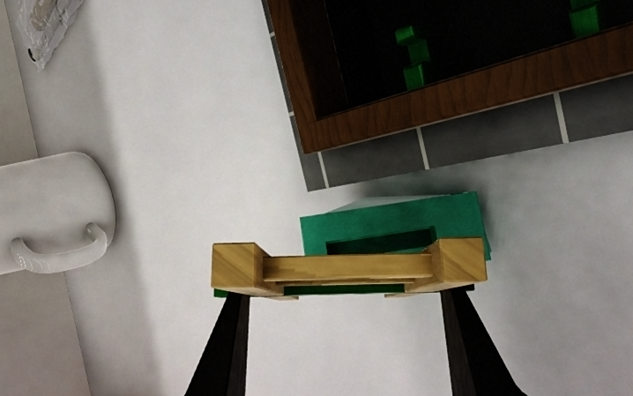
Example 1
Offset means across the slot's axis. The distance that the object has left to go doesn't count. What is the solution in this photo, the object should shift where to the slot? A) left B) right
B
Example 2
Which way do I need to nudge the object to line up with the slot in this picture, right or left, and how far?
Right, 16.2 mm
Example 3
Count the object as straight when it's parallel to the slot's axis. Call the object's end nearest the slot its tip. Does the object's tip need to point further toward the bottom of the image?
No
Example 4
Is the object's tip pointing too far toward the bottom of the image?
Yes
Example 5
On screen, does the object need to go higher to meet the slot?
Yes
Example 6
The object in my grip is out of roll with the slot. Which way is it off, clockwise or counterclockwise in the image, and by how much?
Clockwise, by 7.1°.
